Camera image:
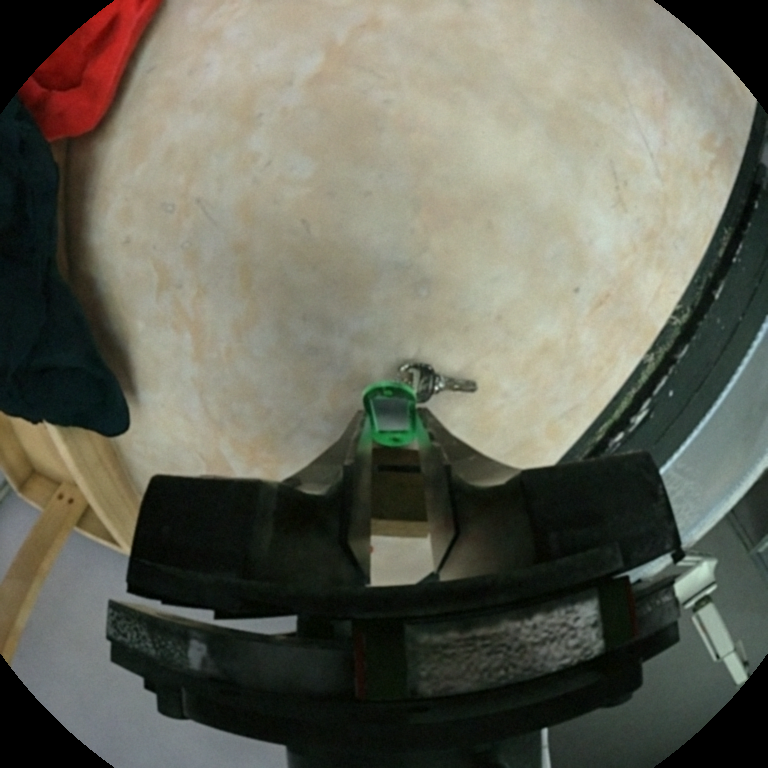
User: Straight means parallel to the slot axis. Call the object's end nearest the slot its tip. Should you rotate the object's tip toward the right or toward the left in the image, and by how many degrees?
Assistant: Toward the left, 2°
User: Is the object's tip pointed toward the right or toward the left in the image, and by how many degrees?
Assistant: Toward the right, 2°
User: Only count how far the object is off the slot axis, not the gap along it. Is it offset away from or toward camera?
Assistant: Away
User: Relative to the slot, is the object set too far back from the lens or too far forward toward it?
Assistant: Too far back from the lens, 8.7 mm.
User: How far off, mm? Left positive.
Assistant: 0.9 mm
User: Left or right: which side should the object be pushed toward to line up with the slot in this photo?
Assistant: right
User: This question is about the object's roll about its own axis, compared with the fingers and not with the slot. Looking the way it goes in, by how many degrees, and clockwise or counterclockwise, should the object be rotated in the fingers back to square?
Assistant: It should be rotated 5° counterclockwise back to square.
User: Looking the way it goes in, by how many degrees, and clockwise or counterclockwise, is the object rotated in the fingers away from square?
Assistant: It's rotated 5° clockwise away from square.
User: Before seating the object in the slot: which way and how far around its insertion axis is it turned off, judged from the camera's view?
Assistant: counterclockwise 2°
